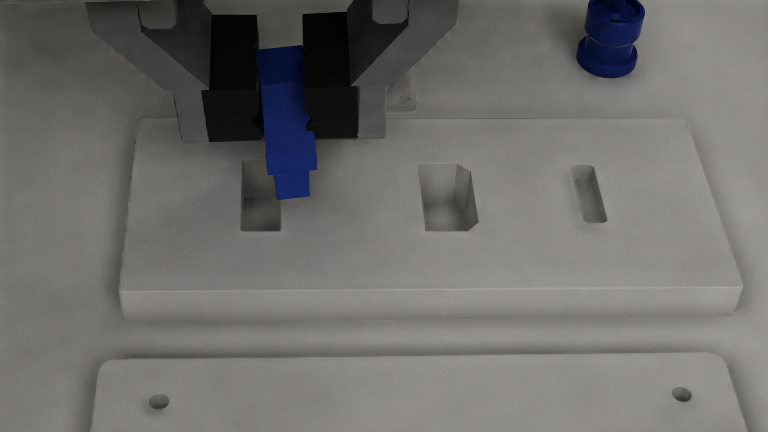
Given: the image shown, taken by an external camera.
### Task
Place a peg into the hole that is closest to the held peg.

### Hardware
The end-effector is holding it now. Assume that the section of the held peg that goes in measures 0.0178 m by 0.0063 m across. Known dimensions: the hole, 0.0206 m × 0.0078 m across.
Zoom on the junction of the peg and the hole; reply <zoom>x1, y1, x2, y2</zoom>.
<zoom>150, 0, 410, 260</zoom>
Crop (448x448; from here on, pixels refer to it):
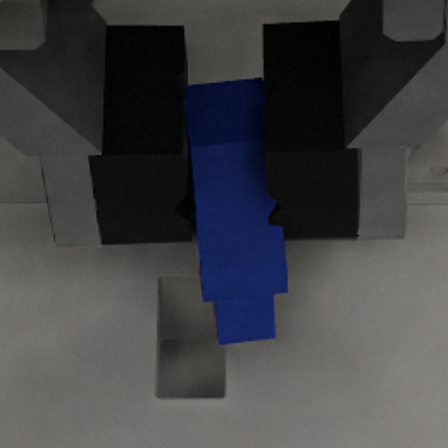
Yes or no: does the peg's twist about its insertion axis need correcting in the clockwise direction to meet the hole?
Yes
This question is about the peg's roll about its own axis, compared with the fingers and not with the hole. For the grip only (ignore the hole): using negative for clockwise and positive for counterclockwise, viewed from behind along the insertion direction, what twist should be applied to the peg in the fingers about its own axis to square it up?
-7°
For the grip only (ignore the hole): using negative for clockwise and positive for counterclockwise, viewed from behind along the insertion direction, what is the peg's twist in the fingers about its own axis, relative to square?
7°
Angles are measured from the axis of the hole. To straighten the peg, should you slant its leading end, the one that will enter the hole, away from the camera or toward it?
toward
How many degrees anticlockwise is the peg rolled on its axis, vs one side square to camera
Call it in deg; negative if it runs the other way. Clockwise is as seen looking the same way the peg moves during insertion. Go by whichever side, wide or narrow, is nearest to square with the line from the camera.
4
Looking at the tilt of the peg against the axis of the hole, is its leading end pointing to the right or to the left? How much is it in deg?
3° right
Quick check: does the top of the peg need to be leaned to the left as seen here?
No.
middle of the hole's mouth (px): (191, 334)
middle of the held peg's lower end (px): (237, 282)
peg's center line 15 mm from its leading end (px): (231, 188)
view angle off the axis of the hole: 47°
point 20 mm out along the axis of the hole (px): (189, 199)
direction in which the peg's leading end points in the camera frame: [-0.01, 0.65, 0.76]
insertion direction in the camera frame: [-0.05, 0.72, 0.69]
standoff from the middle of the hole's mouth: 7.5 mm
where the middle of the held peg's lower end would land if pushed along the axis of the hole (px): (237, 332)
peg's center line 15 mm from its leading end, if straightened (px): (237, 178)
